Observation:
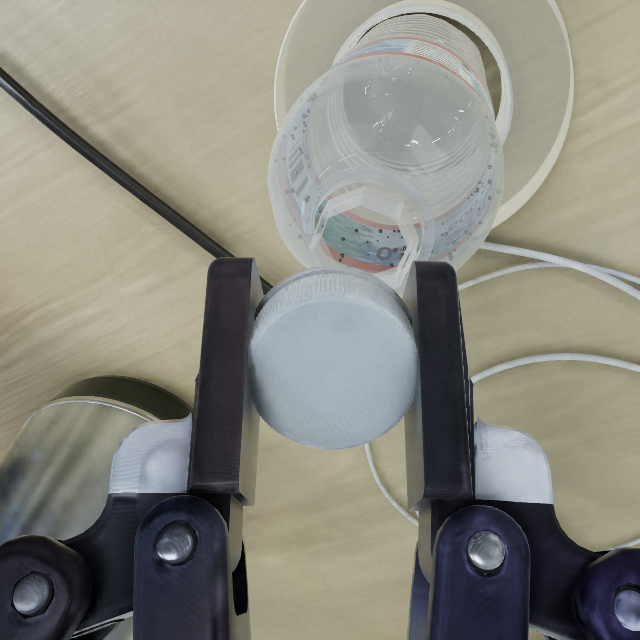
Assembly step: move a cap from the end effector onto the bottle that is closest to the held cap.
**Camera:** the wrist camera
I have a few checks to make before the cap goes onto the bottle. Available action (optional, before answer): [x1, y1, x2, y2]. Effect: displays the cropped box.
[200, 170, 530, 500]
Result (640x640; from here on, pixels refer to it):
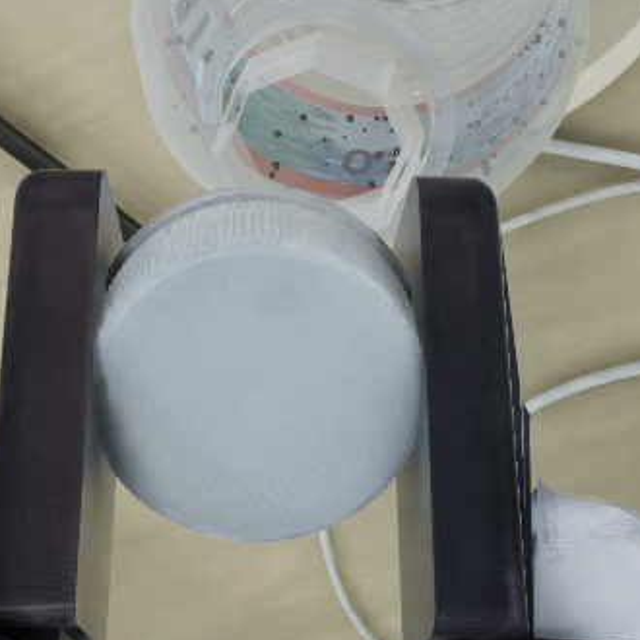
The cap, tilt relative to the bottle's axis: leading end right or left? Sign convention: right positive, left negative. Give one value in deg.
-7
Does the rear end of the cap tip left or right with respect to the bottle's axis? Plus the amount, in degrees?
7° right
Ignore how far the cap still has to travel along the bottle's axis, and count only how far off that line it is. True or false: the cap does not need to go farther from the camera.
True
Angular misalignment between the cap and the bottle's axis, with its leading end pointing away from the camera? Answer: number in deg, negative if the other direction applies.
+11
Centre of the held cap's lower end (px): (255, 339)
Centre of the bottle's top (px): (312, 156)
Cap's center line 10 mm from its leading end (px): (255, 389)
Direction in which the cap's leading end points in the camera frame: [0.02, -0.37, 0.93]
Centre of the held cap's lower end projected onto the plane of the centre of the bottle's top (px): (307, 175)
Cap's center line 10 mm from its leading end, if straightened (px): (234, 404)
